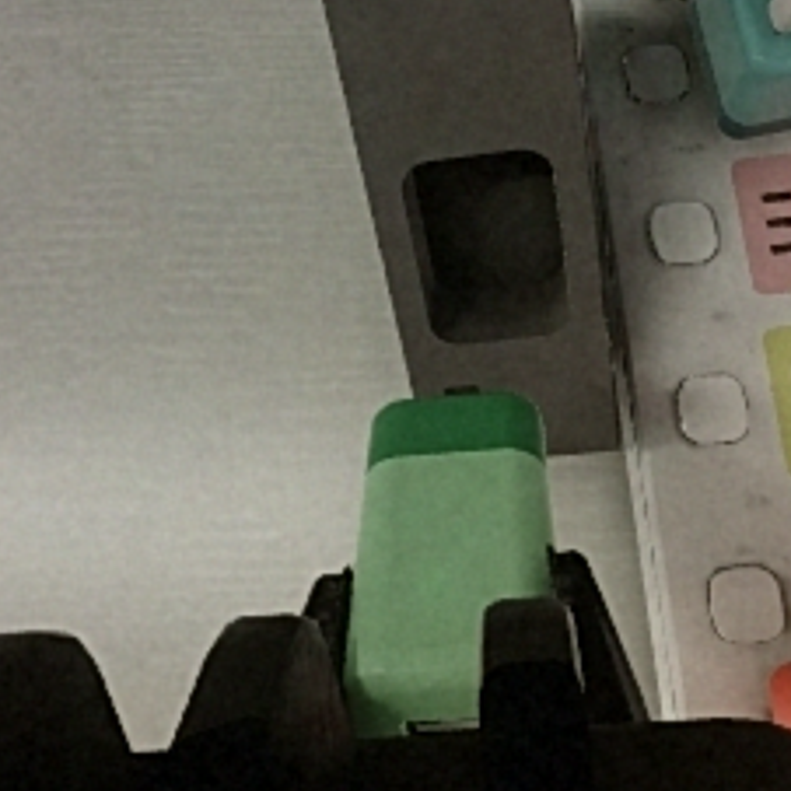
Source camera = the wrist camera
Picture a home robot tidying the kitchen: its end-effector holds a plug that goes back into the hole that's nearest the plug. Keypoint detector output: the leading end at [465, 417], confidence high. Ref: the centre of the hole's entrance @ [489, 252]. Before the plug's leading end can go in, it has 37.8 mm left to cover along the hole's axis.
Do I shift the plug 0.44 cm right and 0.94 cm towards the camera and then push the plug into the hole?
Not yet. Twist the plug 3 degrees counterclockwise, as seen from its tail end. Then make that move, and guide it straight in.
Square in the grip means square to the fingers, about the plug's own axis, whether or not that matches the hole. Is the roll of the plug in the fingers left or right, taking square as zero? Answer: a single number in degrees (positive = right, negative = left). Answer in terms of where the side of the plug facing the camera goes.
0
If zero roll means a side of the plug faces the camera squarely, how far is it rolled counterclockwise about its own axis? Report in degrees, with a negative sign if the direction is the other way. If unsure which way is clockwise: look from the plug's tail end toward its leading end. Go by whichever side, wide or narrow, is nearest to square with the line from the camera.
6
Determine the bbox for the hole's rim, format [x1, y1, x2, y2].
[396, 145, 574, 348]
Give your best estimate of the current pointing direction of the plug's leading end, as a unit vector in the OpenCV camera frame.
[0.03, -0.48, 0.88]
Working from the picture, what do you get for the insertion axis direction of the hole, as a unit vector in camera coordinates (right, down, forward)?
[0.04, -0.47, 0.88]
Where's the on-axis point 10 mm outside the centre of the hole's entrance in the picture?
[489, 280]
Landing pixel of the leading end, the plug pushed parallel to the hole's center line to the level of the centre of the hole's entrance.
[467, 290]
